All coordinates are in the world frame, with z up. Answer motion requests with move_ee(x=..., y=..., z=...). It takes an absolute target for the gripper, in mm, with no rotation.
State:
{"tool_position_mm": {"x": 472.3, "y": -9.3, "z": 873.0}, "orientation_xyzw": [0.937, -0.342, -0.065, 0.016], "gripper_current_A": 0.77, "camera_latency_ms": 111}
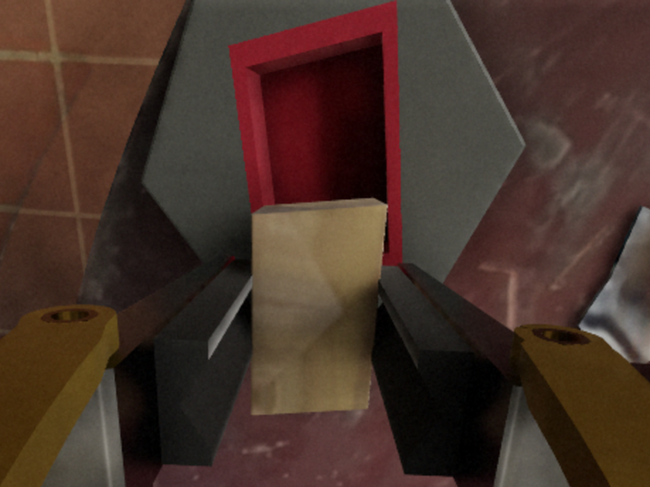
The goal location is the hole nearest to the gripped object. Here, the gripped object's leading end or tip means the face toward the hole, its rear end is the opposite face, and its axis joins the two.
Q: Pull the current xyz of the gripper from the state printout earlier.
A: {"x": 472.3, "y": -9.3, "z": 873.0}
